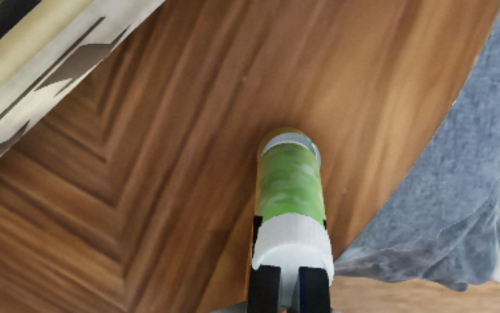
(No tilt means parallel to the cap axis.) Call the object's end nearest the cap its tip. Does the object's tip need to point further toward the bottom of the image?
Yes
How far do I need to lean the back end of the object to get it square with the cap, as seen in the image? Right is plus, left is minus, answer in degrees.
6°
